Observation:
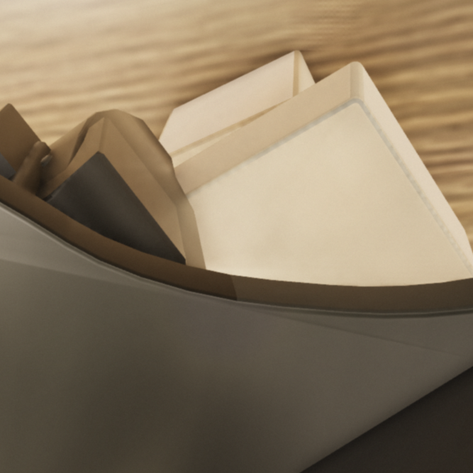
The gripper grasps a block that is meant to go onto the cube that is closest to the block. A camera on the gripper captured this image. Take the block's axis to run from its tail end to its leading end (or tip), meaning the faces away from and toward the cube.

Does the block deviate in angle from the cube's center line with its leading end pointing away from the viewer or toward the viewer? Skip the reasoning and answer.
Toward
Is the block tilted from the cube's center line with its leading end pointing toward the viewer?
Yes
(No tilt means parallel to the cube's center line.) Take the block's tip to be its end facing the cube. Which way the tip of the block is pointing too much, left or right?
It points too much to the right.
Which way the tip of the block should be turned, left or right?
It should be turned to the left.
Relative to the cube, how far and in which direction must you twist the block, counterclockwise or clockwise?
Twist it 7° clockwise.
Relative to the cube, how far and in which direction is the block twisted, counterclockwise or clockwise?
It's twisted 7° counterclockwise.
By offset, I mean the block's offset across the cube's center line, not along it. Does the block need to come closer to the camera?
No.
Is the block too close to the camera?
Yes.
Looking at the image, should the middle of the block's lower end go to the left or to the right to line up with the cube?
Right
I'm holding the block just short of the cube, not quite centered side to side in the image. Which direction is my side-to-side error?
Leftward.
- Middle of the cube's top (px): (254, 201)
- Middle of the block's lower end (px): (221, 249)
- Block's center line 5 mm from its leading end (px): (216, 268)
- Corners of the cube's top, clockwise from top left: (142, 166), (299, 94), (368, 237), (216, 293)
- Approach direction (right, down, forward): [0.15, -0.43, 0.89]
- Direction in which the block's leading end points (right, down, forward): [0.19, -0.46, 0.87]
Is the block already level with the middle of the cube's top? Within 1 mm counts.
No
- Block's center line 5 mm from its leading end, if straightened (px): (217, 267)
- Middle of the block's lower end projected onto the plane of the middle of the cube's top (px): (236, 176)
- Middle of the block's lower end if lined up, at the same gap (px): (243, 279)
